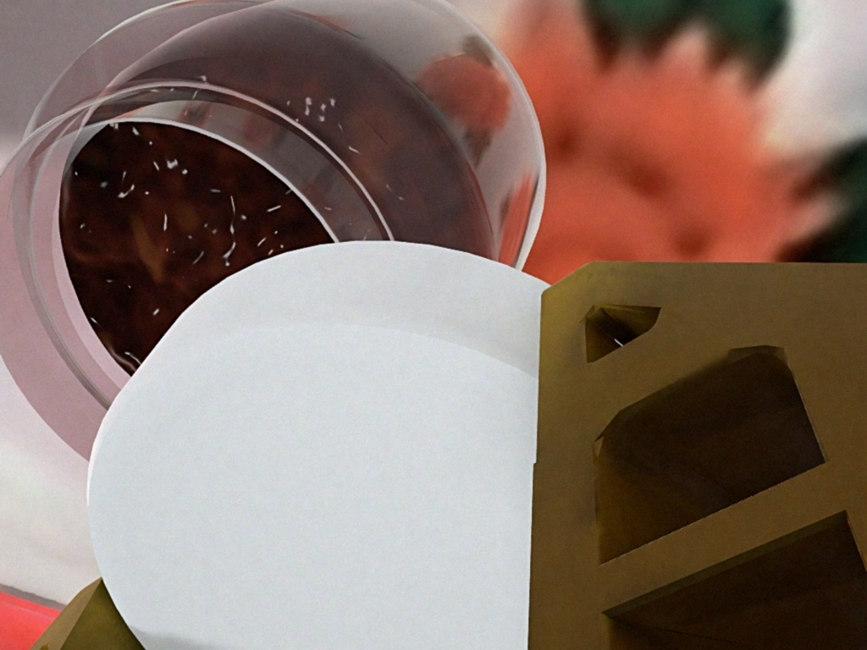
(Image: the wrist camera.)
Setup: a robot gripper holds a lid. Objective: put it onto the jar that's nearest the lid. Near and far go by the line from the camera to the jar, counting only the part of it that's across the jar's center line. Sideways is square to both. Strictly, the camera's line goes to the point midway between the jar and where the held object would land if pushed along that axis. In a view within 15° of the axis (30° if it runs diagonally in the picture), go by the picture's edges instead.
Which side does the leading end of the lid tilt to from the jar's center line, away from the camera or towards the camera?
towards
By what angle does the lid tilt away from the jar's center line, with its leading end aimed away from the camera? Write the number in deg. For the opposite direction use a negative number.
-2
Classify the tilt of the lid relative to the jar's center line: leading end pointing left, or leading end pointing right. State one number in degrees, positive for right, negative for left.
-6
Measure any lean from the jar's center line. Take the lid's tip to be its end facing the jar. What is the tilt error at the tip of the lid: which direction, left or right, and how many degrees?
Left, 6°
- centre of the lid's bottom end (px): [408, 505]
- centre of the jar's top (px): [169, 329]
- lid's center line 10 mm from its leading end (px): [384, 580]
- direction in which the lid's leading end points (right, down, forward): [0.19, -0.50, 0.85]
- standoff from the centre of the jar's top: 12.9 mm
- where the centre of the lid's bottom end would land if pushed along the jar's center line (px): [442, 436]
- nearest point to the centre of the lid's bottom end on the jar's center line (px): [105, 382]
